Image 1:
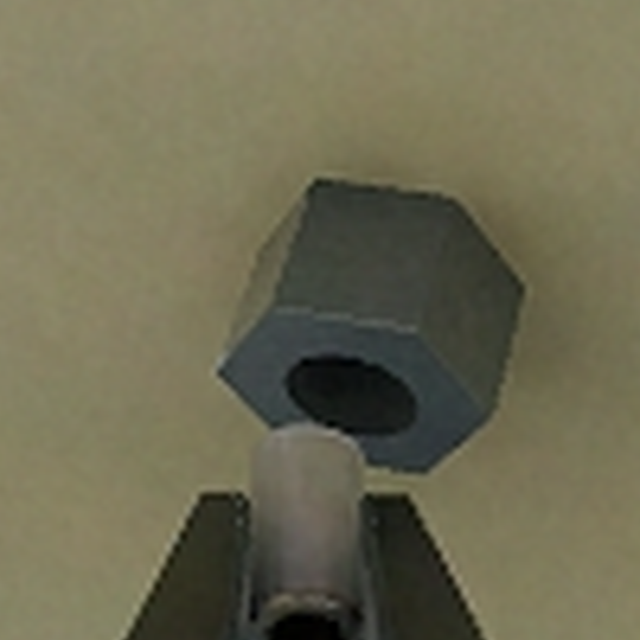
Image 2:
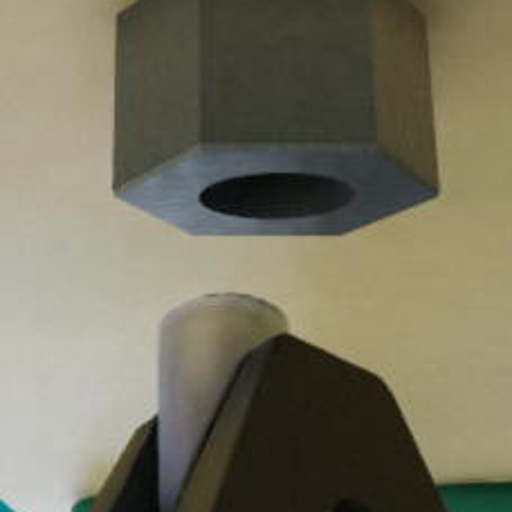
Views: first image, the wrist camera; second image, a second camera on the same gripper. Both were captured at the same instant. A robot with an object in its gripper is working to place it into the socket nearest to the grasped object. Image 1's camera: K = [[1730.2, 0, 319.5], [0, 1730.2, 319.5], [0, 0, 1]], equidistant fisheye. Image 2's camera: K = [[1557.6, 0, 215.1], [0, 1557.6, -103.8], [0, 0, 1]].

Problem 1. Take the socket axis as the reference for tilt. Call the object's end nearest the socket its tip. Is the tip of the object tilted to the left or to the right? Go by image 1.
The tip is tilted to the left.
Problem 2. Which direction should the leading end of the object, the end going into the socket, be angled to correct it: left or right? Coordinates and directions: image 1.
right
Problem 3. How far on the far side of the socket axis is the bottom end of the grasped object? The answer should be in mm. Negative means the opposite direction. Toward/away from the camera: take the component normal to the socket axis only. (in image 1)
-5.1
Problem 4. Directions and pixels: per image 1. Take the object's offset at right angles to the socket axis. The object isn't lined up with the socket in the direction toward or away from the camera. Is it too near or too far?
Too near
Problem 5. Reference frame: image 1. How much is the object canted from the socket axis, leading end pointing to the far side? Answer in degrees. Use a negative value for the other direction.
12
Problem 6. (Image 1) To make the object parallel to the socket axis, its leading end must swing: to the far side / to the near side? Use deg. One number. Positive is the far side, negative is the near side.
-12
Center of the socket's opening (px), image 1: (351, 397)
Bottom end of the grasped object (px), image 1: (306, 459)
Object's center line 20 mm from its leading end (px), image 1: (305, 614)
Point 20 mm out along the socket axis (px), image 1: (304, 550)
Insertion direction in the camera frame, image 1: [0.25, -0.77, 0.58]
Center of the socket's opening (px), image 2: (277, 197)
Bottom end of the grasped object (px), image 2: (222, 323)
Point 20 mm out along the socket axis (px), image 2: (283, 411)
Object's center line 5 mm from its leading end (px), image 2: (225, 374)
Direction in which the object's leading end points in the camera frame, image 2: [-0.04, -0.70, 0.71]
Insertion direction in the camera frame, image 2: [-0.01, -0.88, 0.47]
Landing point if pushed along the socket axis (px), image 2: (221, 191)
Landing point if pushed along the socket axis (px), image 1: (336, 365)
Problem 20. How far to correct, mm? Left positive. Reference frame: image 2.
-5.4 mm
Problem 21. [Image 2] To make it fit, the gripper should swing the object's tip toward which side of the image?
Right
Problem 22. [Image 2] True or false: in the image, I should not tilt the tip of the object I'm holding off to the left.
True
